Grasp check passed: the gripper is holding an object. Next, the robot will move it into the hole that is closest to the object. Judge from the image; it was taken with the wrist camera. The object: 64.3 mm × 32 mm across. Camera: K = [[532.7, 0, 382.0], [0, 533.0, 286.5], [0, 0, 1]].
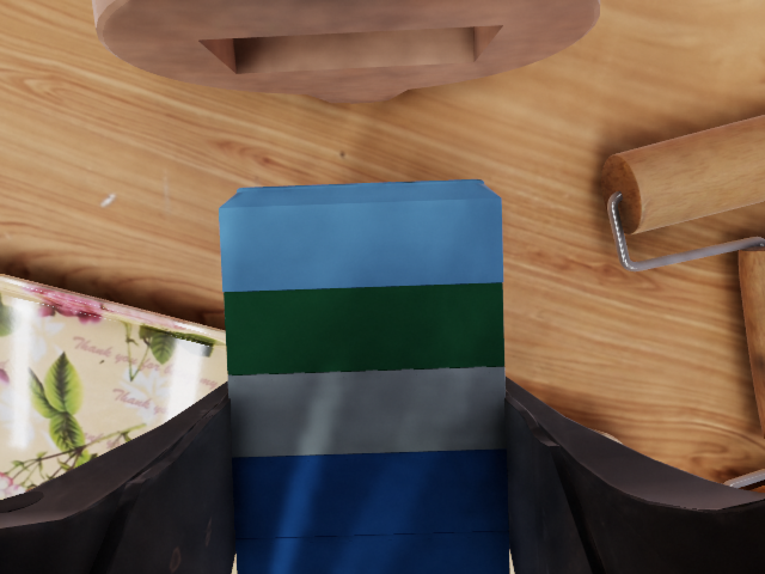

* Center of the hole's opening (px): (353, 52)
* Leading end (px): (362, 190)
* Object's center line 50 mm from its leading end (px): (369, 384)
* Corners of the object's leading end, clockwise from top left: (229, 187), (489, 177), (470, 193), (258, 201)
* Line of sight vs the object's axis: 82 degrees
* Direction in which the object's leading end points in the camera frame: [-0.03, -1.00, -0.04]
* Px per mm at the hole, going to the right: 4.1
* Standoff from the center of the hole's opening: 33.3 mm
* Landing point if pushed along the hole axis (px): (354, 52)
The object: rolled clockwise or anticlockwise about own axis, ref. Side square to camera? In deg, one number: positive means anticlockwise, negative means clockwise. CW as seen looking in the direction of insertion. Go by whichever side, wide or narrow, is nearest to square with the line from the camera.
2
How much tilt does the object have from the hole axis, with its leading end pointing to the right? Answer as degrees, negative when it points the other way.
1
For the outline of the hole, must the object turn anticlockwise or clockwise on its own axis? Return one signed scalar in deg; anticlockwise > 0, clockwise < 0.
-1
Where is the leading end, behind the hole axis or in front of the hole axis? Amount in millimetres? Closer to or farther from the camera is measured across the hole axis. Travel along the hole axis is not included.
Behind, 0.1 mm
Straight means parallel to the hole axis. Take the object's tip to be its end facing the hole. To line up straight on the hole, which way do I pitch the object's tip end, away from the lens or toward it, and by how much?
Toward the lens, 8°
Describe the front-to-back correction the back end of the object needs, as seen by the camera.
Leaning away from the camera
